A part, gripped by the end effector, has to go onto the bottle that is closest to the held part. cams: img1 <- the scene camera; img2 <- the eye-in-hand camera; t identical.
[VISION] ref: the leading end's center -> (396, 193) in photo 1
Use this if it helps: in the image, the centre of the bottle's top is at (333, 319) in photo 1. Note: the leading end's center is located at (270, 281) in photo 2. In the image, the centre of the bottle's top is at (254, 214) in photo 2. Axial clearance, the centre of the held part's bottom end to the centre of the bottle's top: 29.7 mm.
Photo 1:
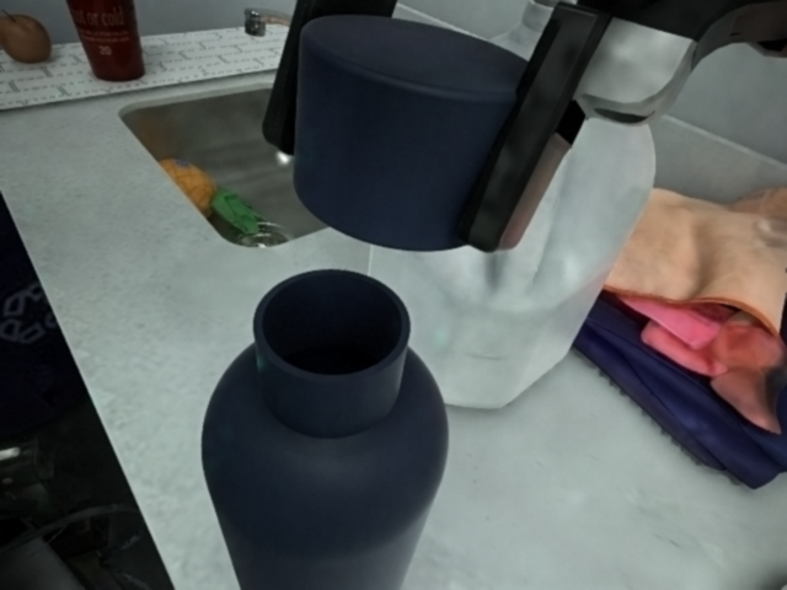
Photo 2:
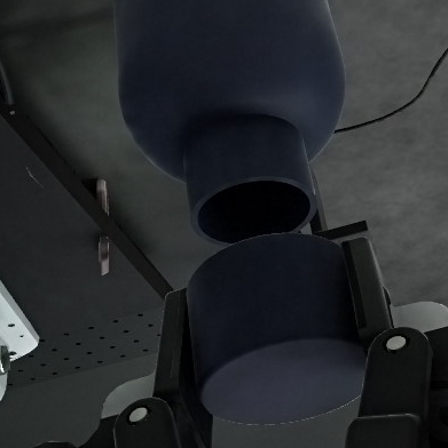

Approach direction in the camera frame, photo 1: [-0.11, 0.73, 0.68]
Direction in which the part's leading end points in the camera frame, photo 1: [-0.18, 0.75, 0.64]
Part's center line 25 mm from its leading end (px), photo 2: (287, 373)
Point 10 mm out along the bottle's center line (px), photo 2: (259, 244)
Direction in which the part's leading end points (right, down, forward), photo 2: [-0.16, -0.74, 0.65]
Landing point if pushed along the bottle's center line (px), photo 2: (254, 184)
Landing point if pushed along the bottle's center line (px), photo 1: (382, 297)
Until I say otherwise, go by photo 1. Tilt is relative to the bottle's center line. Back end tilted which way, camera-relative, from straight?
Away from the camera.
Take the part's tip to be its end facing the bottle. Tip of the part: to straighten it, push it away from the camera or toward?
Away
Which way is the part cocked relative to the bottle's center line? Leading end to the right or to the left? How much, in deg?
Left, 4 degrees
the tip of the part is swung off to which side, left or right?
left
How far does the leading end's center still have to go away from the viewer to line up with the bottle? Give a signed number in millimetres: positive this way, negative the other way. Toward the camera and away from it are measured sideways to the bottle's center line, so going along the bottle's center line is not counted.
-9
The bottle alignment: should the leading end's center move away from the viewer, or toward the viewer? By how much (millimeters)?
Toward, 9 mm
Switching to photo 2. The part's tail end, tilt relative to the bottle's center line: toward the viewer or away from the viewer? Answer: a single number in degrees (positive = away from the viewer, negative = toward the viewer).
-5
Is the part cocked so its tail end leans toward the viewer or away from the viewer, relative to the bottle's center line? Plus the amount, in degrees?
Toward, 5 degrees
